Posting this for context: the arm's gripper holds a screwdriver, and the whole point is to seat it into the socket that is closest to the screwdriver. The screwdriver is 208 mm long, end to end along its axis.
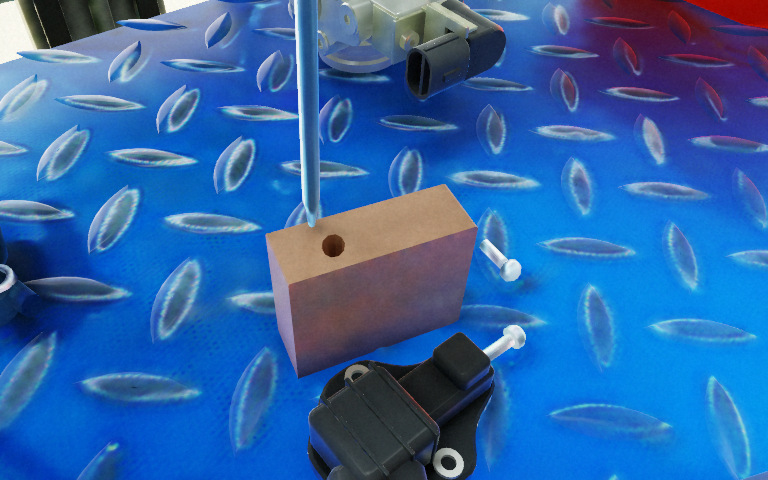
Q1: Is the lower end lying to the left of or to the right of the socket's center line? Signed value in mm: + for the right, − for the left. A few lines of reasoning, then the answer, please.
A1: Lower end at (312,223), socket at (333,245)
Gap along the axis ≈ 0.1 mm
Pushed straight in, it lands at (312,224)
Its miss has a component of 20.3 px to the left
Scale that way ≈ 4.14 px/mm
Offset = 20.3 / 4.14 = 4.9 mm
=> -4.9
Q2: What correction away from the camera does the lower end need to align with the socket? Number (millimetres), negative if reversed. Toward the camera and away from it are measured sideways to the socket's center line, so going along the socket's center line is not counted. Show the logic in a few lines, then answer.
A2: Lower end at (312,223), socket at (333,245)
Gap along the axis ≈ 0.1 mm
Pushed straight in, it lands at (312,224)
Its miss has a component of 22.1 px further from the camera
Scale that way ≈ 2.99 px/mm
Offset = 22.1 / 2.99 = 7.4 mm
=> -7.4
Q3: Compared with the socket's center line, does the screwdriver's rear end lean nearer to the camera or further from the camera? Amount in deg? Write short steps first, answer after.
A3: If it were straight, the screwdriver would be seen about 45° from end-on
It's seen about 45° from end-on
Its rear end leans 45 - 45 = 0°
=> 0°
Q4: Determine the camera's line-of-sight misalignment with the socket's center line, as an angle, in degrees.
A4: 43°
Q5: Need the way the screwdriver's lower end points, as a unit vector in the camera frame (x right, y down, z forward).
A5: [-0.04, 0.69, 0.73]
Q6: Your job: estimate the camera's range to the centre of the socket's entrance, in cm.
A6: 15.4 cm
